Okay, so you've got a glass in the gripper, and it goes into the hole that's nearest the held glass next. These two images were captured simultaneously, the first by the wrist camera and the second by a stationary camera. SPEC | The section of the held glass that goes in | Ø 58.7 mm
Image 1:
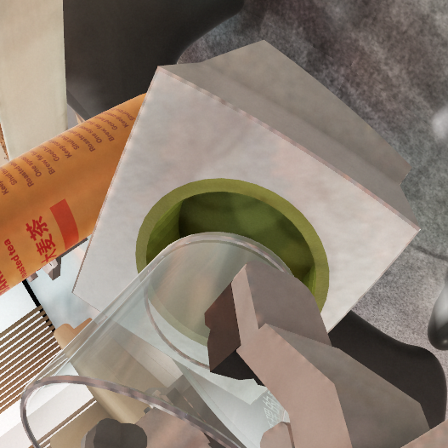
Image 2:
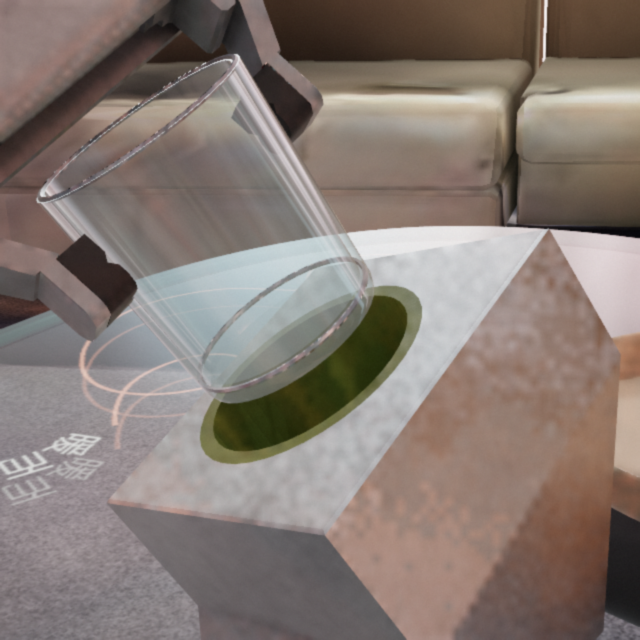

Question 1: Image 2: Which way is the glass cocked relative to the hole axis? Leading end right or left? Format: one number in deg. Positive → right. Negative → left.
0
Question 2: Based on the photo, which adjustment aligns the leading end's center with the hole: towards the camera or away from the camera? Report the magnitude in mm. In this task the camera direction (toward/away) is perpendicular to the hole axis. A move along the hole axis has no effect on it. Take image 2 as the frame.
5.4 mm towards
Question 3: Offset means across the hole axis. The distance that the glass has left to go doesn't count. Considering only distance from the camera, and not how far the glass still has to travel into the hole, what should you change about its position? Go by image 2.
Move it closer to the camera
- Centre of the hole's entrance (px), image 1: (227, 276)
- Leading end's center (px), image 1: (223, 304)
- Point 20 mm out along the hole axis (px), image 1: (211, 308)
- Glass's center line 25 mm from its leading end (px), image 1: (201, 350)
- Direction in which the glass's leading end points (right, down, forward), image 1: [0.38, -0.44, 0.82]
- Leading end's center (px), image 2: (290, 335)
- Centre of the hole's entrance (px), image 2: (307, 369)
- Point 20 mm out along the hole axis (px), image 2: (267, 313)
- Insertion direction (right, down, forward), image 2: [0.54, 0.76, 0.37]
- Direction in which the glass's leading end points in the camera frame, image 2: [0.54, 0.75, 0.38]
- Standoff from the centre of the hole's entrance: 9.0 mm
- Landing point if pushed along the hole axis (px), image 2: (308, 359)
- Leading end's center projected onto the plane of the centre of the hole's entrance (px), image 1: (230, 290)
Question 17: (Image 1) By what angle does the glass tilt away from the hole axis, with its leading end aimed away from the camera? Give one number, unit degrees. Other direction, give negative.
1
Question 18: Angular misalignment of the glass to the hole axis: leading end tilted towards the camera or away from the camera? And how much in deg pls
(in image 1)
1° away
